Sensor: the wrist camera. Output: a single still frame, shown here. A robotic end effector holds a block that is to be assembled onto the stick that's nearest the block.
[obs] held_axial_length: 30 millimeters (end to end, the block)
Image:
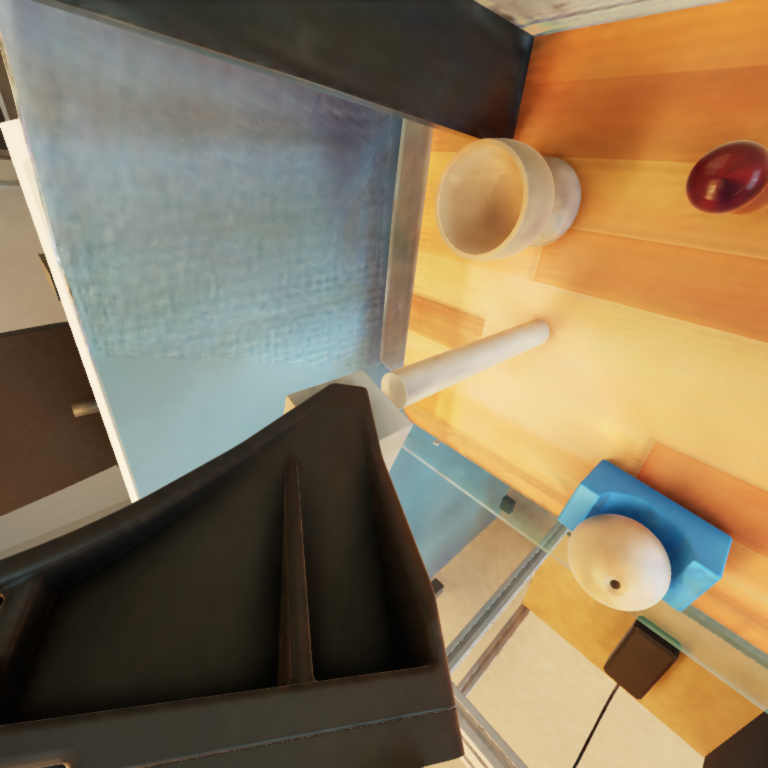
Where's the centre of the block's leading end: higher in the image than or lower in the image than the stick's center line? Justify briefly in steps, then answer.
Leading end at (376, 422), stick at (393, 391)
Gap along the axis ≈ 14.9 mm
Pushed straight on, it lands at (404, 409)
Its miss has a component of 21.1 px down in the image
Scale that way ≈ 2.59 px/mm
Offset = 21.1 / 2.59 = 8.1 mm
Answer: lower
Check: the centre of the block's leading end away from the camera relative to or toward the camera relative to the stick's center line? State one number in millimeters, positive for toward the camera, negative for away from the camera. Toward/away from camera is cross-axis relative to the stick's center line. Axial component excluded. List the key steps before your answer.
Leading end at (376, 422), stick at (393, 391)
Gap along the axis ≈ 14.9 mm
Pushed straight on, it lands at (404, 409)
Its miss has a component of 3.3 px toward the camera
Scale that way ≈ 1.64 px/mm
Offset = 3.3 / 1.64 = 2.0 mm
Answer: 2.0
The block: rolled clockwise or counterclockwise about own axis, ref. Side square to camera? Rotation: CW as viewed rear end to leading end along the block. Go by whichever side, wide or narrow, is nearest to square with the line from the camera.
counterclockwise
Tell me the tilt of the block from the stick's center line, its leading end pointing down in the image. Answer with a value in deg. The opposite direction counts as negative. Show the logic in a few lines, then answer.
Leading end at (376, 422)
10 mm back along its center line: (354, 432)
If it were straight, that would be at (354, 432)
The difference has a component of 0.3 px up in the image
At about 2.92 px/mm, that's 0.3 / 2.92 = 0.1 mm
Its rear end leans asin(0.1 / 10) = 1° that way, so its leading end points down in the image
Answer: 1
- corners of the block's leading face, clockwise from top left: (362, 369), (414, 424), (388, 473), (345, 421)
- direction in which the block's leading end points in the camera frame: [0.74, -0.28, 0.62]
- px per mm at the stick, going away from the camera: 1.6
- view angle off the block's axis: 55 degrees
